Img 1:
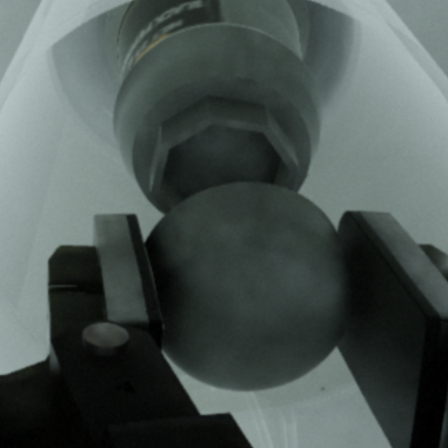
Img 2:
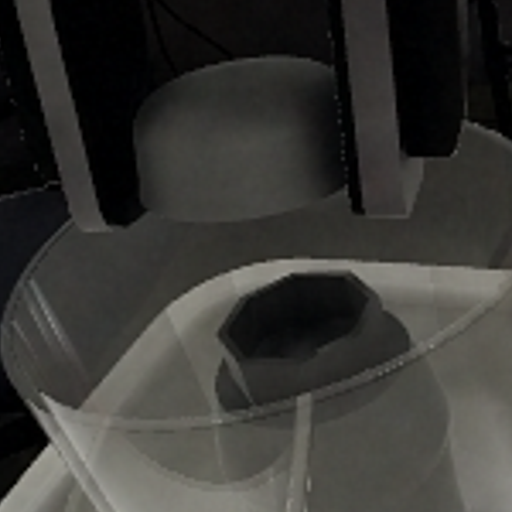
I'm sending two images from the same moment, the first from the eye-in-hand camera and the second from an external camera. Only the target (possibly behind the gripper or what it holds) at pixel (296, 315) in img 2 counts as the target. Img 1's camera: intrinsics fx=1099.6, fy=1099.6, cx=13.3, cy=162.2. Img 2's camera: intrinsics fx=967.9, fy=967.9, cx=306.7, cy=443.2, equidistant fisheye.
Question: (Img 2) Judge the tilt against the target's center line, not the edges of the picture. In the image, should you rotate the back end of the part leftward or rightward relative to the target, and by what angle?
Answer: Leftward, 7°
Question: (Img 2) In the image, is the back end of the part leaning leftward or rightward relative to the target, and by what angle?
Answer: Rightward, 7°
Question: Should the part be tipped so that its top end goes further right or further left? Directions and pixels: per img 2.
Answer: left
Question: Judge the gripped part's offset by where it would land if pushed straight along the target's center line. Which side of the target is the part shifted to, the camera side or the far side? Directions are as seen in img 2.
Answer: The camera side, 2 mm.
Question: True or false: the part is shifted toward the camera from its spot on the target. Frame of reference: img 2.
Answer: True
